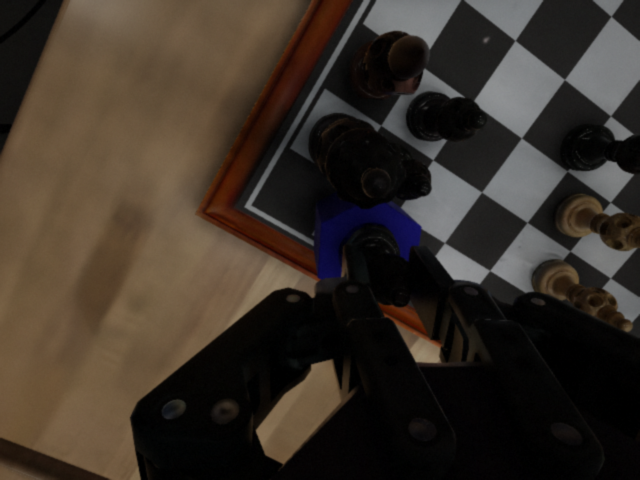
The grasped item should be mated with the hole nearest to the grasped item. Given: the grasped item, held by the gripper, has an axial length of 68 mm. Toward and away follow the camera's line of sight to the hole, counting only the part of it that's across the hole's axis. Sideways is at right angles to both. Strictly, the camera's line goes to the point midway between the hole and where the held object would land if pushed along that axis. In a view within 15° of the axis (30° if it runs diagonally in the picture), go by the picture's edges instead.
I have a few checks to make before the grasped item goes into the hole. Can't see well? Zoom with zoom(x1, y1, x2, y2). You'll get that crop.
zoom(300, 200, 470, 370)
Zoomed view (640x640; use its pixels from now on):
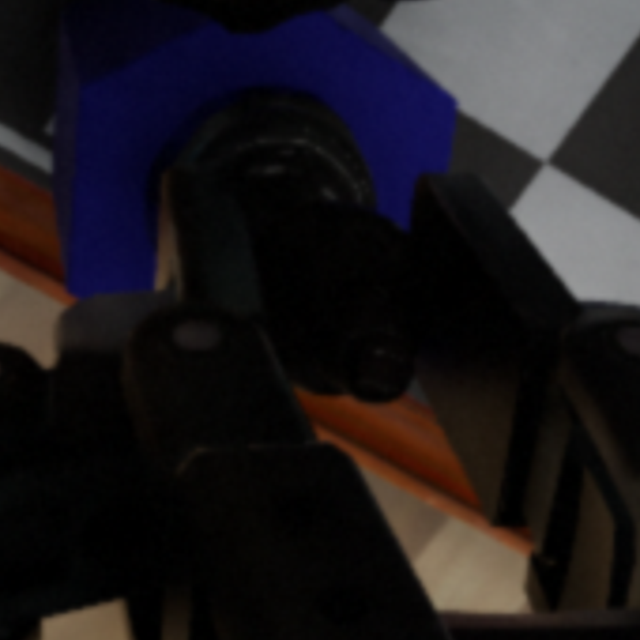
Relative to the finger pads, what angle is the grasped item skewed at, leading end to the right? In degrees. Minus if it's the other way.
+1
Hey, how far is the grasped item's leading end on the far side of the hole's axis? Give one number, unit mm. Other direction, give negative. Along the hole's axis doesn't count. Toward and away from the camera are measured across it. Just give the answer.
-0.7
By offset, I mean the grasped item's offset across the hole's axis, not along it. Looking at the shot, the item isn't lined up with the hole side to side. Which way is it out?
Right
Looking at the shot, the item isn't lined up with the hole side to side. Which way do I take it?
Left
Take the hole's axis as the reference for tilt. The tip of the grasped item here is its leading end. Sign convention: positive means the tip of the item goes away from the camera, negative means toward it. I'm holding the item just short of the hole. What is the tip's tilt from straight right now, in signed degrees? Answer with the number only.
7
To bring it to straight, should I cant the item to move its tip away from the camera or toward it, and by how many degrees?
Tip toward the camera, 7°
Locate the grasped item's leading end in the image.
(271, 203)
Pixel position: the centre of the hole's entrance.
(260, 199)
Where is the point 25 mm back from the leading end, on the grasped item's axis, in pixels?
(301, 250)
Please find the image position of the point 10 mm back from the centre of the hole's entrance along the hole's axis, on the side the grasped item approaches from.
(273, 224)
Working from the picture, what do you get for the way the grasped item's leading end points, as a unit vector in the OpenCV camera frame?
[-0.02, -0.19, 0.98]
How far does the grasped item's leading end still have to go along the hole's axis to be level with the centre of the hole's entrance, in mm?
4.6 mm
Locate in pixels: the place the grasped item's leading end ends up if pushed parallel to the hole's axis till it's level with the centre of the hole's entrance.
(265, 191)
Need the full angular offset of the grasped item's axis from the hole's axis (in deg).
7°
